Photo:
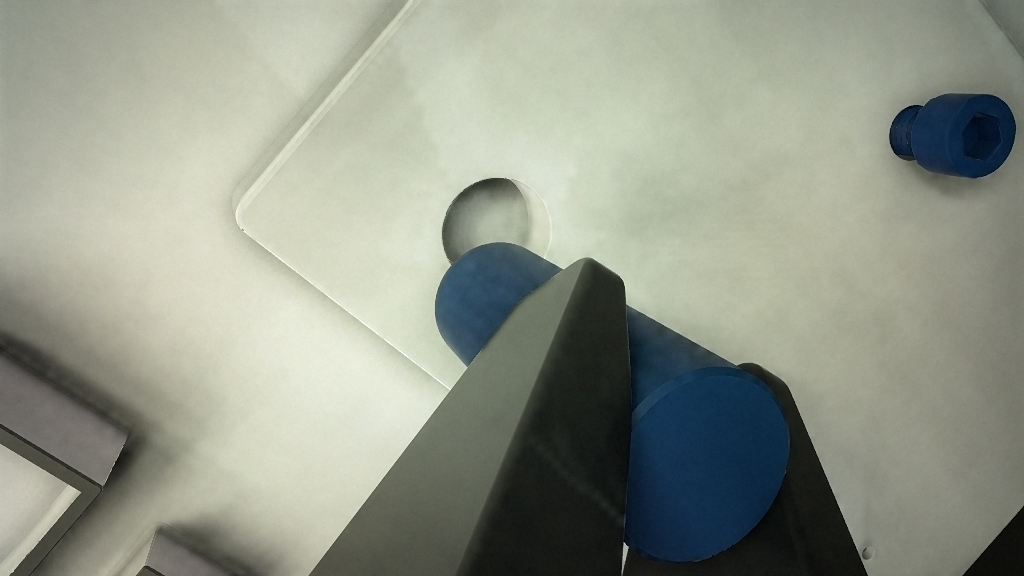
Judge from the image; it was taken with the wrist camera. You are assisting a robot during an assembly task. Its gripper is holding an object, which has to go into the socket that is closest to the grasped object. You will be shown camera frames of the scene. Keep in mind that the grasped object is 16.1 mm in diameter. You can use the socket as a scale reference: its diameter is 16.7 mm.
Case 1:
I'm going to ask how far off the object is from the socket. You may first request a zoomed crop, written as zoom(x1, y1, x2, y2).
zoom(290, 90, 730, 530)
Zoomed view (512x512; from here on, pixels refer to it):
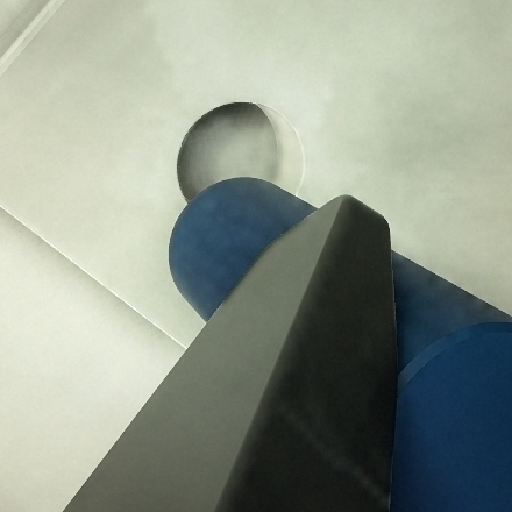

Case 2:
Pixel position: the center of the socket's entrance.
(241, 166)

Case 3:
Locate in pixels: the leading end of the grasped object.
(238, 248)

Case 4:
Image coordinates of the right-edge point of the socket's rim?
(303, 164)

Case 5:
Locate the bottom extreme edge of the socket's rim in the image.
(241, 229)

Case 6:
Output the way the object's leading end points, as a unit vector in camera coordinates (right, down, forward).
[-0.34, -0.24, 0.91]

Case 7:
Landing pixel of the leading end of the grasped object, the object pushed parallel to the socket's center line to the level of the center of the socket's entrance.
(202, 207)

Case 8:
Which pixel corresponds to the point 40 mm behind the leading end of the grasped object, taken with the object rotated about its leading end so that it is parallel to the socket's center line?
(359, 384)

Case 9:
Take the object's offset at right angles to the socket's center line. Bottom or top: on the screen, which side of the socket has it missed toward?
bottom

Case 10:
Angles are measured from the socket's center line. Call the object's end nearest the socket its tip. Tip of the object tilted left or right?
Left

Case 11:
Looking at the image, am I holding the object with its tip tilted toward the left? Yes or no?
Yes

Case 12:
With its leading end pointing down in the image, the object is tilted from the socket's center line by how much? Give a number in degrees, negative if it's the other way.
-1

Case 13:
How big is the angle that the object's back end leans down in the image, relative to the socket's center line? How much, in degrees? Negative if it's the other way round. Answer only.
+1
